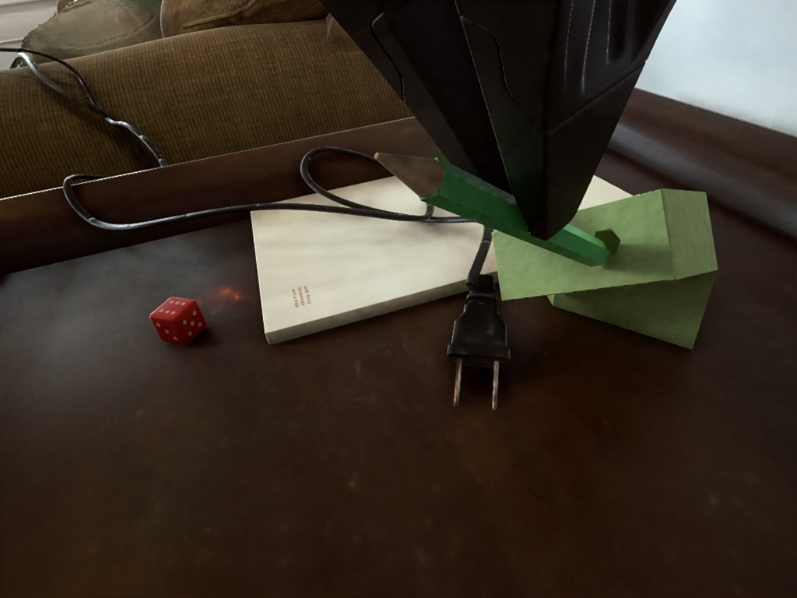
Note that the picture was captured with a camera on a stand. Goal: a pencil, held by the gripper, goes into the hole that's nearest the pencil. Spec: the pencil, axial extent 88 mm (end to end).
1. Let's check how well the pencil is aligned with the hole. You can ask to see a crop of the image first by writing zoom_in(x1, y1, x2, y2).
zoom_in(530, 190, 660, 320)
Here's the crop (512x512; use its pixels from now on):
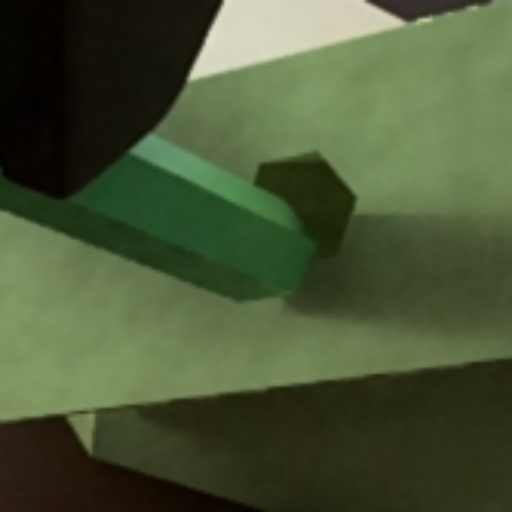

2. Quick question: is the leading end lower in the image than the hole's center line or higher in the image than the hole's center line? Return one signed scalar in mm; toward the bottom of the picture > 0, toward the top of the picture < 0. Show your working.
Leading end at (263, 253), hole at (298, 208)
Gap along the axis ≈ 2.4 mm
Pushed straight in, it lands at (279, 251)
Its miss has a component of 40.3 px toward the bottom of the picture
Scale that way ≈ 13.84 px/mm
Offset = 40.3 / 13.84 = 2.9 mm
Answer: 2.9

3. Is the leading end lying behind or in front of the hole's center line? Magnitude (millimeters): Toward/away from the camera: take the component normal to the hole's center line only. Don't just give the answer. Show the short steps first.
Leading end at (263, 253), hole at (298, 208)
Gap along the axis ≈ 2.4 mm
Pushed straight in, it lands at (279, 251)
Its miss has a component of 22.0 px away from the viewer
Scale that way ≈ 13.5 px/mm
Offset = 22.0 / 13.5 = 1.6 mm
Answer: 1.6 mm behind

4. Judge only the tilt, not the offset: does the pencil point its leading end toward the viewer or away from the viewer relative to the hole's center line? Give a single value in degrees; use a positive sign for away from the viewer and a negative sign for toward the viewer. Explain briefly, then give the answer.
Leading end at (263, 253)
20 mm back along its center line: (144, 199)
If it were straight, that would be at (116, 269)
The difference has a component of 28.7 px toward the viewer
At about 14.14 px/mm, that's 28.7 / 14.14 = 2.0 mm
Its tail end leans asin(2.0 / 20) = 6° that way, so its leading end points away from the viewer
Answer: 6

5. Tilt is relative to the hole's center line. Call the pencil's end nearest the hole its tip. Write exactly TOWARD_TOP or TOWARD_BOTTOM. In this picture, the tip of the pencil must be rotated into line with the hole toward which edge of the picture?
TOWARD_TOP

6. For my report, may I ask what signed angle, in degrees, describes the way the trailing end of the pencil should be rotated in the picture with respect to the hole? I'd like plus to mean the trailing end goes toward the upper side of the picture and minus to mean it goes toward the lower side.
-12°
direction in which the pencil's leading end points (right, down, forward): [0.68, 0.11, 0.73]
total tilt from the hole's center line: 14 degrees
